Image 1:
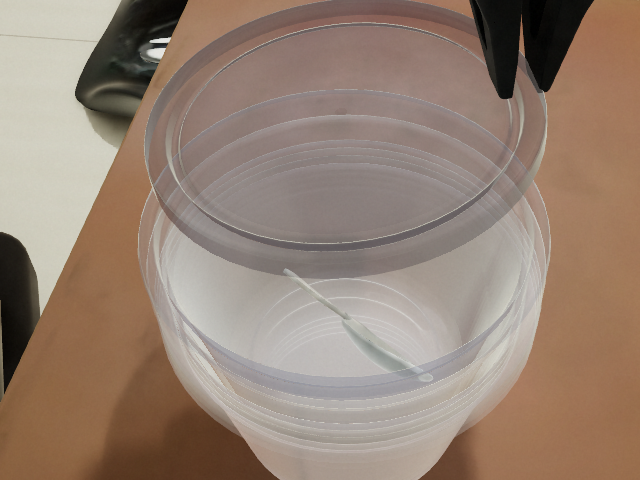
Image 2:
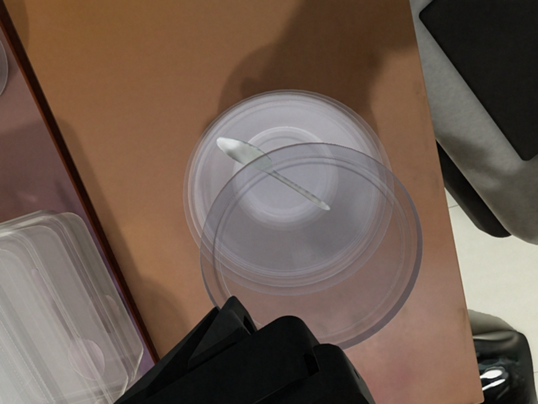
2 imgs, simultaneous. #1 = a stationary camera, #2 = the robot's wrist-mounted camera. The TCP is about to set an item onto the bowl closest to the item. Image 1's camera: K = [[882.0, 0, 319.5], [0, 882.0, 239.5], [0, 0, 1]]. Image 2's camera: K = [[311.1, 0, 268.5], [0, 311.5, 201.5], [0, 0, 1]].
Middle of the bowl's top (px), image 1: [342, 215]
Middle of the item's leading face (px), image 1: [343, 127]
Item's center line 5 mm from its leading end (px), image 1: [341, 114]
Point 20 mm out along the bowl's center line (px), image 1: [341, 163]
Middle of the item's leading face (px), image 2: [310, 253]
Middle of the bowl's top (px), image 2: [287, 201]
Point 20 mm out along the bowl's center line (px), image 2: [288, 211]
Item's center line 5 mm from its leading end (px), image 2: [312, 256]
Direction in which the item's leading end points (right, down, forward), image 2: [-0.05, -0.21, 0.98]
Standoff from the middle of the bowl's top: 6.6 mm
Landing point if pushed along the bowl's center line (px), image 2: [309, 248]
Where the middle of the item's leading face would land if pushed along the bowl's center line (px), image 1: [343, 143]
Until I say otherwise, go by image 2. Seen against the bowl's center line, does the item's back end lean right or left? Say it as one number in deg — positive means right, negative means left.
+5
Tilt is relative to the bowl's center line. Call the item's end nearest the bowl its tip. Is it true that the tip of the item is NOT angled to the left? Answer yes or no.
no
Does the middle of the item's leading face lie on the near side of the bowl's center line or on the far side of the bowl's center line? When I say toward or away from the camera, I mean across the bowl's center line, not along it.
Far side
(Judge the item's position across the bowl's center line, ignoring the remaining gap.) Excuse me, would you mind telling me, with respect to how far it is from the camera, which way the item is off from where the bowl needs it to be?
Too far from the camera
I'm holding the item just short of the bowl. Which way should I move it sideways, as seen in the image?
Left.
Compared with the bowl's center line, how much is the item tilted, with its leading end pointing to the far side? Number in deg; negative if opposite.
+1
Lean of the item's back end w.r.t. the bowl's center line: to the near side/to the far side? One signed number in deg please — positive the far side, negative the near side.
-1
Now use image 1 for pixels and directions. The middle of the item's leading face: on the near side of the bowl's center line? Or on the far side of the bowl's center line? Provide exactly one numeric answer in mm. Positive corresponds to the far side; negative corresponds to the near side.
+30.4
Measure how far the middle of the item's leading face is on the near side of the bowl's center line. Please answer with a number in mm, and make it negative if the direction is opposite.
-30.4
